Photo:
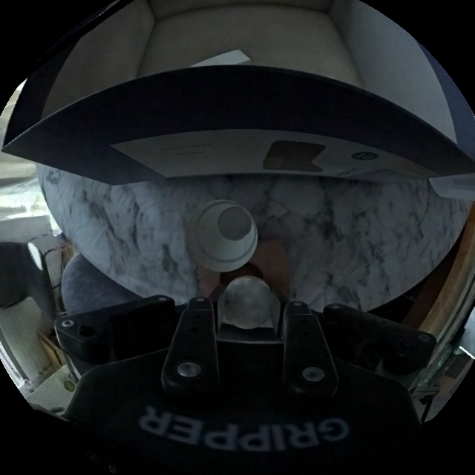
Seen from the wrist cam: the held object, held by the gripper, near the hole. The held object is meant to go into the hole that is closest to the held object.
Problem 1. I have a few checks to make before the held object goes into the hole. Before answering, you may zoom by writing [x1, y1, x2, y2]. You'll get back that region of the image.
[190, 220, 300, 330]
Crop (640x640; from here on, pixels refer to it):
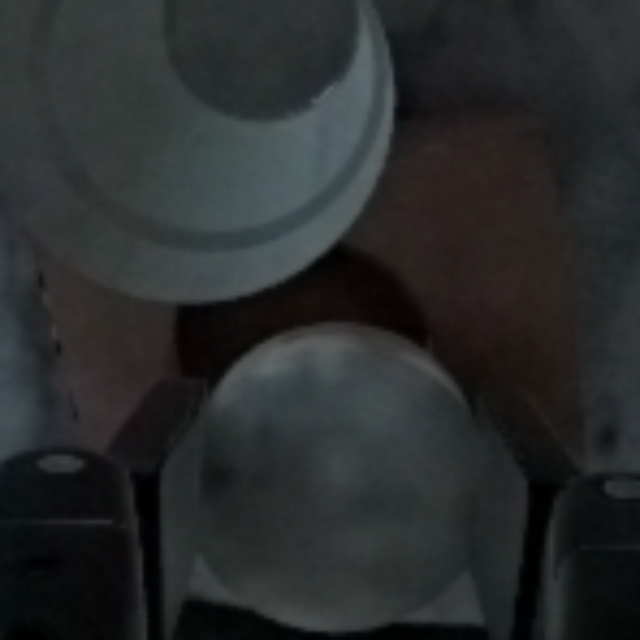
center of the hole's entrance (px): (297, 363)
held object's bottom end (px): (337, 456)
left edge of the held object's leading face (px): (198, 445)
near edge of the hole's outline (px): (305, 235)
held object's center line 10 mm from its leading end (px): (336, 482)
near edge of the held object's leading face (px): (348, 322)
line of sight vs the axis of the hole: 23 degrees
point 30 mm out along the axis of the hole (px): (284, 462)
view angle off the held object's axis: 19 degrees
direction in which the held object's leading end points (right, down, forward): [0.06, 0.00, 1.00]
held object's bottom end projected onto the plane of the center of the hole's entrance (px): (338, 419)
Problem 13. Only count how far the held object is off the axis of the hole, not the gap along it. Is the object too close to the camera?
No.
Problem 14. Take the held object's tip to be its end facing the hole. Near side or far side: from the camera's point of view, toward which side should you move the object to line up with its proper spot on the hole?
Near side
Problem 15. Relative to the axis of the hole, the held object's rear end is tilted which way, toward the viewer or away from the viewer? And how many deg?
8 degrees toward
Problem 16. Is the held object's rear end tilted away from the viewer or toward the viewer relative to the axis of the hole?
toward
